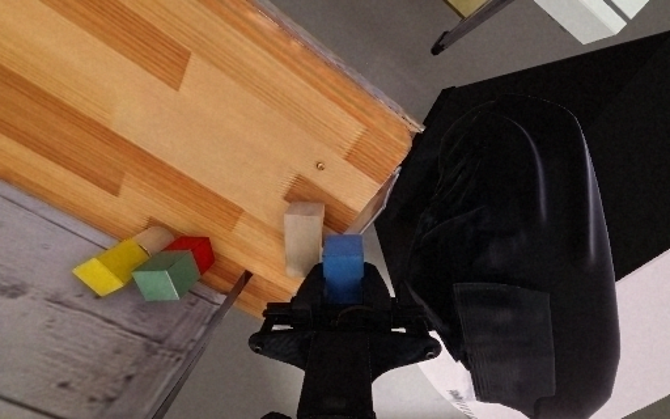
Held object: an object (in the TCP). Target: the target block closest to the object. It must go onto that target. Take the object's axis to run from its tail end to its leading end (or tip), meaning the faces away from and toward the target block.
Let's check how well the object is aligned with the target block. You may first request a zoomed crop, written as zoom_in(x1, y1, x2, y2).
zoom_in(250, 150, 450, 350)
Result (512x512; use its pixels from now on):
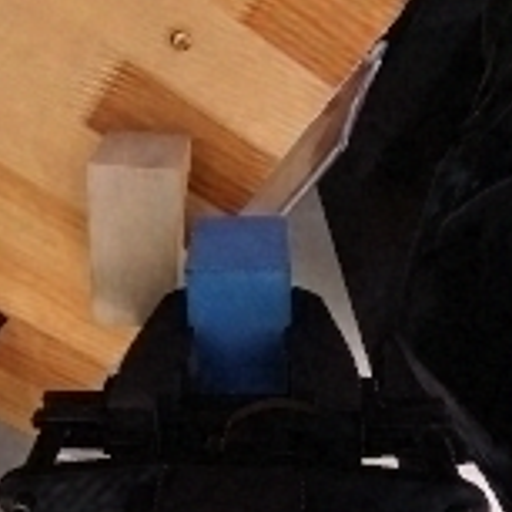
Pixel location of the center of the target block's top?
(133, 252)
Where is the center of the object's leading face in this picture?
(244, 296)
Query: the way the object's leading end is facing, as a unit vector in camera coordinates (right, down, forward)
[0.07, -0.38, 0.92]
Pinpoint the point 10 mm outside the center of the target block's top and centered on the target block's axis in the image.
(126, 271)
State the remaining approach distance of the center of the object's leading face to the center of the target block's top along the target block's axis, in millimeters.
0.8 mm
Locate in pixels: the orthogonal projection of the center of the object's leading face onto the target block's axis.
(132, 254)
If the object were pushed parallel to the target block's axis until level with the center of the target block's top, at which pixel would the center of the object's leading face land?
(244, 295)
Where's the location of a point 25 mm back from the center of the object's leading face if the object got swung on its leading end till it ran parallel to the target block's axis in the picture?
(242, 351)
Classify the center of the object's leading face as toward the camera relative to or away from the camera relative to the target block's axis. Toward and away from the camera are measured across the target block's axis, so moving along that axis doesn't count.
Away
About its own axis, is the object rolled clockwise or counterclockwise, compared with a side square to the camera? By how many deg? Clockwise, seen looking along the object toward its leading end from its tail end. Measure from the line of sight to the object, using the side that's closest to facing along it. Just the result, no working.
Counterclockwise, 4 deg
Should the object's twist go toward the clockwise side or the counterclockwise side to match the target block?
clockwise
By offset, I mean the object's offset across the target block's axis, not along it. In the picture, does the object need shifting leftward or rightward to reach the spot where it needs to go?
It needs shifting leftward.
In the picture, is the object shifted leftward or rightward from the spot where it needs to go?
It's shifted rightward.
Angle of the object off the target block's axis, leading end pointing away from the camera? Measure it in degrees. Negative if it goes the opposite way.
0
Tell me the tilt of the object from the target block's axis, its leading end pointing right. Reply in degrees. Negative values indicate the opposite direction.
+1
